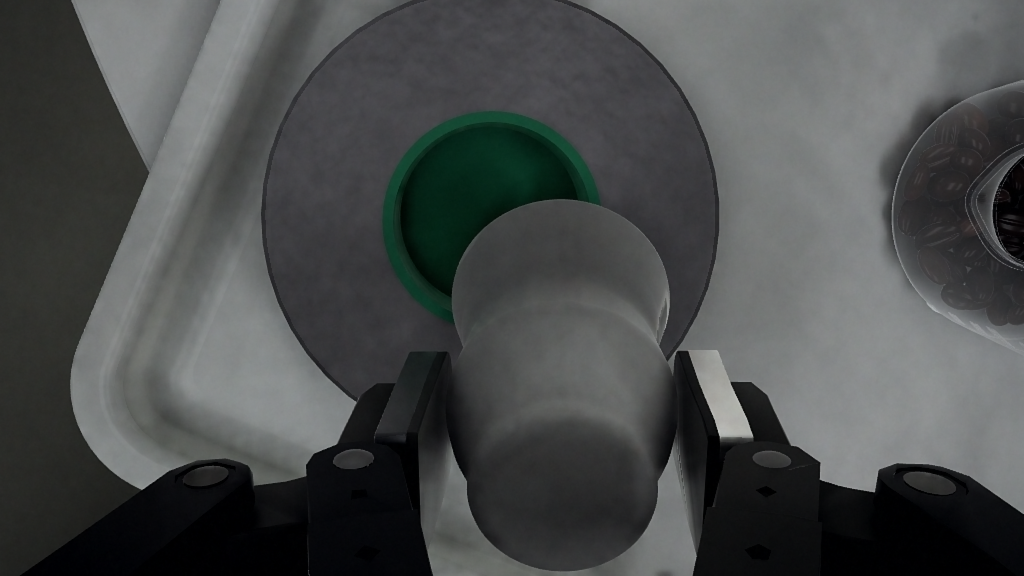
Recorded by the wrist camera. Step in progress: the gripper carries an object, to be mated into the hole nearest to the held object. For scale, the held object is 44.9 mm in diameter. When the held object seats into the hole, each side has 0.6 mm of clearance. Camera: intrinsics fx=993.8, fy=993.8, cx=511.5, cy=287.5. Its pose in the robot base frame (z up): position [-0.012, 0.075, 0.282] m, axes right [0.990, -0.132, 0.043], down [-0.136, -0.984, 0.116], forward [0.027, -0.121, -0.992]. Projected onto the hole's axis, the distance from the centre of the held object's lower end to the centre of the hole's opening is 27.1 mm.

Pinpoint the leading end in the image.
(560, 300)
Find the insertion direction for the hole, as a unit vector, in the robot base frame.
[0.00, 0.00, -1.00]
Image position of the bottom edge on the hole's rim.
(492, 320)
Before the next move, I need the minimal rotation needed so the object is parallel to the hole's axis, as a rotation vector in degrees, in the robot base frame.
[-17, 7, 0]
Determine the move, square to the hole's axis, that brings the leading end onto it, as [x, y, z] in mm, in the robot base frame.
[-11.2, 16.6, 0.0]
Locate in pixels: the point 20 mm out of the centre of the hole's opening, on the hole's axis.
(494, 227)
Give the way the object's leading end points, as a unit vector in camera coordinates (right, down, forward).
[0.04, -0.41, 0.91]
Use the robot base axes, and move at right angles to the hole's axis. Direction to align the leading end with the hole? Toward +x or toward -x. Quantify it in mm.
-x, 11.2 mm
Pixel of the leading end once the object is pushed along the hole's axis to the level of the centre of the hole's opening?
(549, 286)
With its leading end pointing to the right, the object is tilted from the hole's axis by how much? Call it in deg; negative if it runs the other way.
+5
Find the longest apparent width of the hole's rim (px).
199 px
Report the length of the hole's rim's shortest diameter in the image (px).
197 px
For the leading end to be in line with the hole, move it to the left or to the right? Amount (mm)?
Left, 13.3 mm
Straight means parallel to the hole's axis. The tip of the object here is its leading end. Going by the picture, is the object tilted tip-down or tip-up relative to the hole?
tip-up
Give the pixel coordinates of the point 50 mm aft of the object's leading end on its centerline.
(561, 430)
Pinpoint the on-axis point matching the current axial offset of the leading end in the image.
(495, 229)
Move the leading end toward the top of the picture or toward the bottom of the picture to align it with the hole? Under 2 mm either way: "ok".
Up
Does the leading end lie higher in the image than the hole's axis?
No
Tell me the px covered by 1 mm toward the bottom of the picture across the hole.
4.3
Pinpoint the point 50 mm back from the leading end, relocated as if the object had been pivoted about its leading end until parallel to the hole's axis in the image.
(589, 341)
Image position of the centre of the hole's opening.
(492, 222)
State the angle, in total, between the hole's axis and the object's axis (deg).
18 degrees
